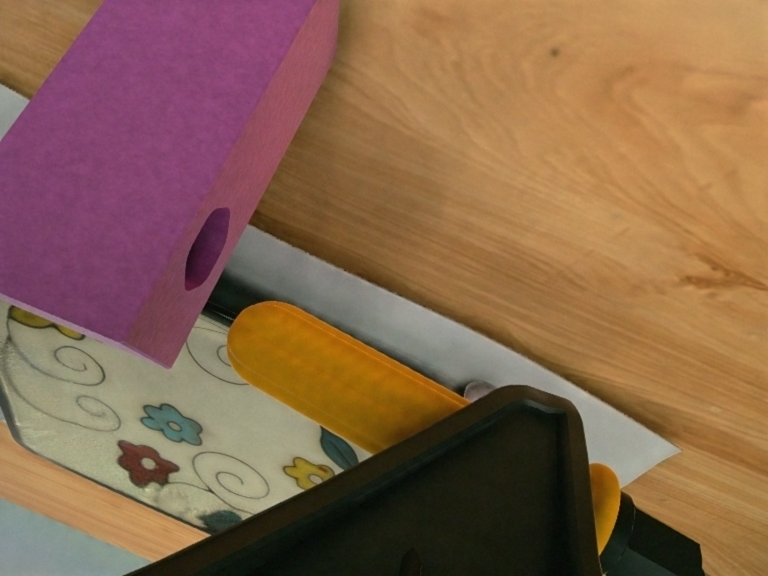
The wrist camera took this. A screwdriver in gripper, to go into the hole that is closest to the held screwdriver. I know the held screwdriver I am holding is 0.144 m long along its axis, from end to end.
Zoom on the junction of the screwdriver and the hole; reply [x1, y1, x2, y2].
[0, 70, 460, 530]
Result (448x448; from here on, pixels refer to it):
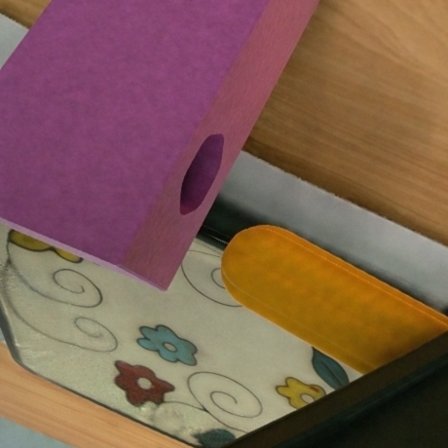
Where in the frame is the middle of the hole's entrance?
(202, 174)
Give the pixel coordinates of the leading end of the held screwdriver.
(230, 247)
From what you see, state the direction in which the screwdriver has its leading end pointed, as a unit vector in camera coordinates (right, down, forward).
[-0.88, -0.46, 0.14]
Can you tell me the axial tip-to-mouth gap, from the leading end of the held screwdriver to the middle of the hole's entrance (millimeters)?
12 mm
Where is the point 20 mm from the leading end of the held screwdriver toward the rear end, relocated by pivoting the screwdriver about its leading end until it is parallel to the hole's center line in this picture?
(323, 286)
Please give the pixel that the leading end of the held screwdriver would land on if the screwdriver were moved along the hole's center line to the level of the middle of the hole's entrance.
(172, 223)
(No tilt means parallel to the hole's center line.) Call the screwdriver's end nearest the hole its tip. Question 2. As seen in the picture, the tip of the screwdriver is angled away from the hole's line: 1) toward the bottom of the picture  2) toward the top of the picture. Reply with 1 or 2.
2
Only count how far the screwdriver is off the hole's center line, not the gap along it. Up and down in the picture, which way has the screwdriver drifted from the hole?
Down
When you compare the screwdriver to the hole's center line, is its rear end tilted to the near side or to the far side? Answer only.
Near side
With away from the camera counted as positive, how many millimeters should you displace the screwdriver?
4 mm
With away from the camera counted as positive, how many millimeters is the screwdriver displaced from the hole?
-4 mm
